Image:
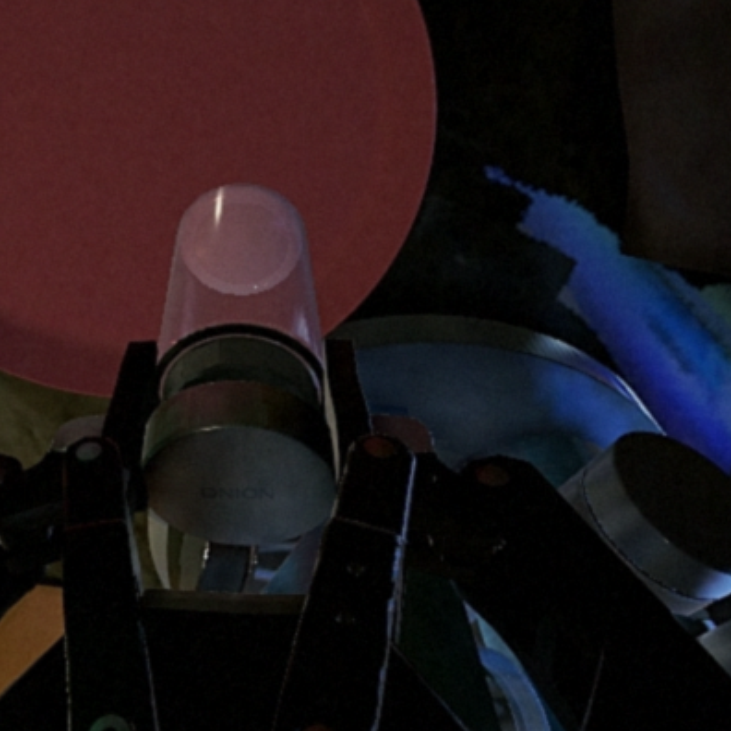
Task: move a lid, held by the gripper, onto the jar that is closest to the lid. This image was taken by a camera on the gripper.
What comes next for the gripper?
Swing the lid's tail end 6.3° towards the camera, pivoting on its leading end. Move the lid 3 mm towards the camera. Then slide it straight on.
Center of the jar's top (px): [238, 425]
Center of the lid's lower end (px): [237, 445]
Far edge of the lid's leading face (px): [237, 501]
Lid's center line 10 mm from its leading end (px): [236, 481]
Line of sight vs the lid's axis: 51.3°
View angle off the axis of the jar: 43.6°
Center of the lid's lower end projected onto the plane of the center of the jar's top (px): [237, 435]
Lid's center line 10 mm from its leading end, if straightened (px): [237, 478]
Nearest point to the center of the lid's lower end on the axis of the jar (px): [238, 435]
